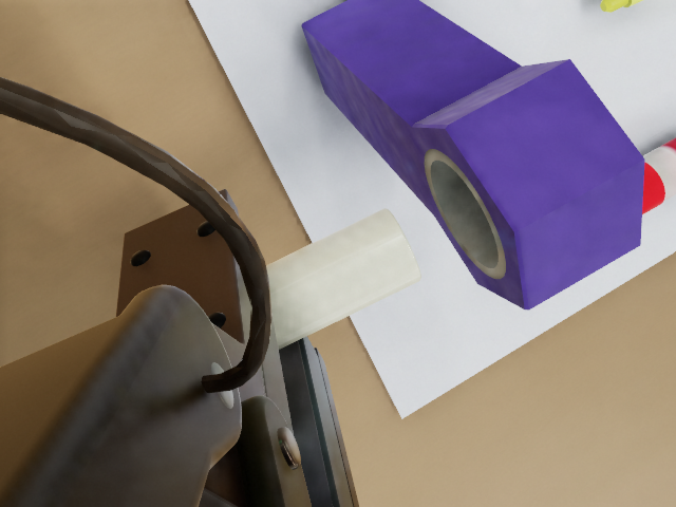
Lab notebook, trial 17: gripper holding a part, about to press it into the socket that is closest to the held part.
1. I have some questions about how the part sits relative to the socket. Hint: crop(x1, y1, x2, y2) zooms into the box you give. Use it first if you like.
crop(280, 120, 610, 450)
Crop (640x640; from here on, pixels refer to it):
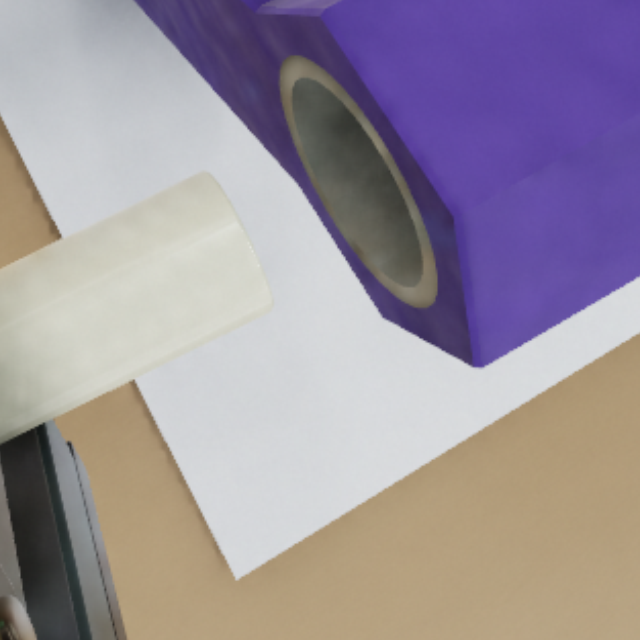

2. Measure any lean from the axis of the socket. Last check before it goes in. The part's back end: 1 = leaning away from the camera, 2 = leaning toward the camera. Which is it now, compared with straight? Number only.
1

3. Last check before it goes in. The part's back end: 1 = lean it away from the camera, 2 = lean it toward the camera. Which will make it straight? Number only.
2

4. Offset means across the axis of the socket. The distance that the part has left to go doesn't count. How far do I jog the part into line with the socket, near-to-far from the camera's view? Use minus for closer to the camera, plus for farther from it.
-14.1 mm

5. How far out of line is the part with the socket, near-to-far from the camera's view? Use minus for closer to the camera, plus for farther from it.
+14.1 mm

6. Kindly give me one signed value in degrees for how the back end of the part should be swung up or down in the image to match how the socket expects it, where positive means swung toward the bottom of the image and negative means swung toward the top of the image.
+3°

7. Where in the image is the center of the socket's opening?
[354, 183]

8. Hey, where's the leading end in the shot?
[239, 239]

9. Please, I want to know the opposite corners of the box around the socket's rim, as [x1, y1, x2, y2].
[291, 77, 422, 287]

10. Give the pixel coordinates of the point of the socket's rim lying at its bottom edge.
[412, 287]

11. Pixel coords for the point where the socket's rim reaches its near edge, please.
[387, 165]

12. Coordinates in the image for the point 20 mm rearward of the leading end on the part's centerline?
[54, 329]

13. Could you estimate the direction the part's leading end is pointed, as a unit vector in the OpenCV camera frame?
[0.90, -0.44, 0.04]

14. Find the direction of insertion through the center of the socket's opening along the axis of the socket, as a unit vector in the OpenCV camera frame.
[0.87, -0.48, 0.11]

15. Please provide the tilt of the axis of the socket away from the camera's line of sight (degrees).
73 degrees

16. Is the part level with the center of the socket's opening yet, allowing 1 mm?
No

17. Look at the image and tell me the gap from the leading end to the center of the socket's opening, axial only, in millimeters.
8.6 mm

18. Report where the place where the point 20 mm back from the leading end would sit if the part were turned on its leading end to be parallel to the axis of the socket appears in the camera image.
[59, 339]

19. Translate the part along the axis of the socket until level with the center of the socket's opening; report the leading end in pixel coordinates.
[314, 197]

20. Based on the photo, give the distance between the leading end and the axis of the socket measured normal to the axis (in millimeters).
14.2 mm
